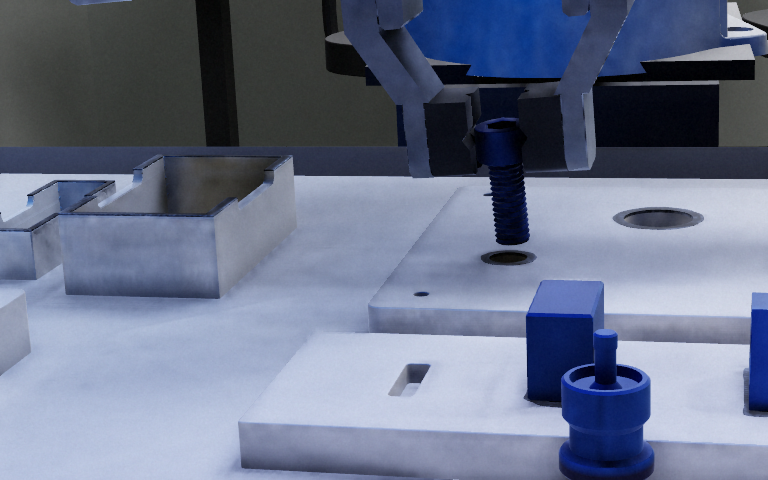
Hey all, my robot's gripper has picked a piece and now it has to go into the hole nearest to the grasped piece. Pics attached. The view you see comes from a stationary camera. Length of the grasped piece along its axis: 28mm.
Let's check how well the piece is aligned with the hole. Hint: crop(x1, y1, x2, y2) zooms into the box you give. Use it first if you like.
crop(430, 80, 630, 280)
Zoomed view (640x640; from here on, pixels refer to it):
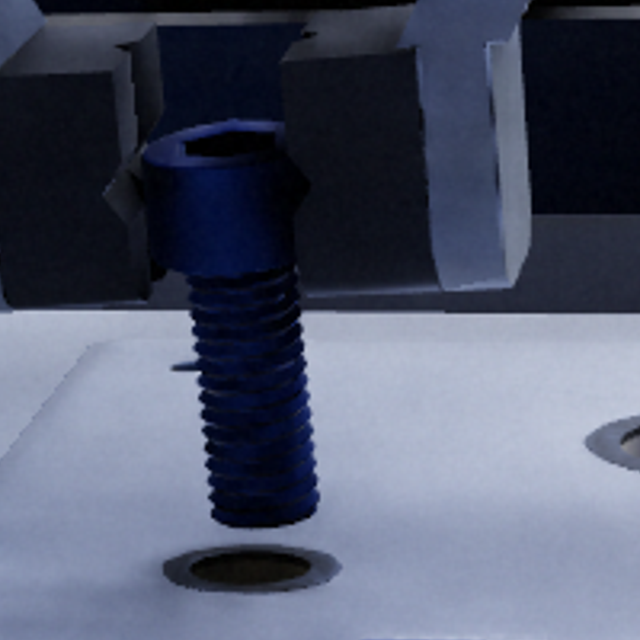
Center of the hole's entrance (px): (250, 567)
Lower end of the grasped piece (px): (266, 512)
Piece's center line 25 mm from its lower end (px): (232, 183)
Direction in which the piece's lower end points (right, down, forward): [0.12, 0.94, 0.33]
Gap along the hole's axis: 3.0 mm
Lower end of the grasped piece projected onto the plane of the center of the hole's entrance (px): (267, 552)

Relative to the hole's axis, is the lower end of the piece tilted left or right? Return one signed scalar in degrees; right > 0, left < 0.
4.2

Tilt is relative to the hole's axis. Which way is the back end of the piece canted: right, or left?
It's canted left.

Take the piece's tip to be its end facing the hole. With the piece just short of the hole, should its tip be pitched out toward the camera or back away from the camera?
Out toward the camera

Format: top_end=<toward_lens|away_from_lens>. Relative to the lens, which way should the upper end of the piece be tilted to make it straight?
top_end=away_from_lens

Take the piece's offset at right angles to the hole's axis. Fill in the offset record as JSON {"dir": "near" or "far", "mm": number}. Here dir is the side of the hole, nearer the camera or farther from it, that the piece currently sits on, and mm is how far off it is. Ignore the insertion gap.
{"dir": "far", "mm": 3.9}
